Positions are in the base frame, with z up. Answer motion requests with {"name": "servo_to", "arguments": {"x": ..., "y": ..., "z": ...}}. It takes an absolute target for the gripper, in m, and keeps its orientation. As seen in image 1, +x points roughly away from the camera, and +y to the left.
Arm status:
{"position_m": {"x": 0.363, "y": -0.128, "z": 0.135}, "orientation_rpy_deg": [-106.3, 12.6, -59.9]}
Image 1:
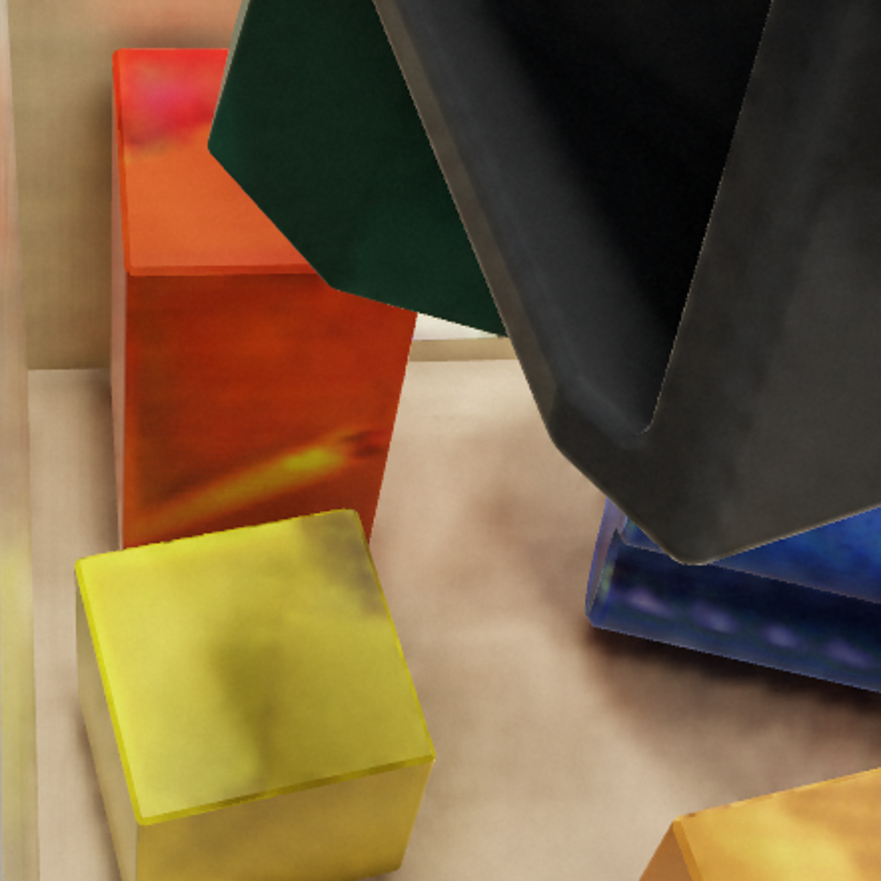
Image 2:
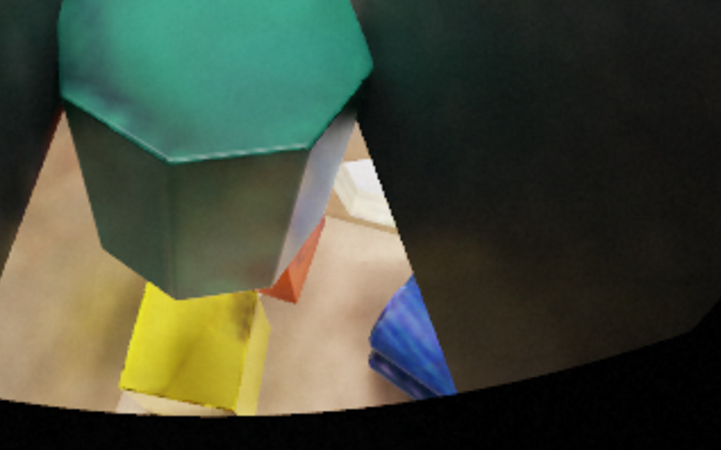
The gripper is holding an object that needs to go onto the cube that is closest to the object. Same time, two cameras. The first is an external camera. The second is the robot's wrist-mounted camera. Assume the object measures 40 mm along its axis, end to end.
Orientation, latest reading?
[-106.3, 12.6, -59.9]
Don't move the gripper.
{"name": "servo_to", "arguments": {"x": 0.363, "y": -0.128, "z": 0.135}}
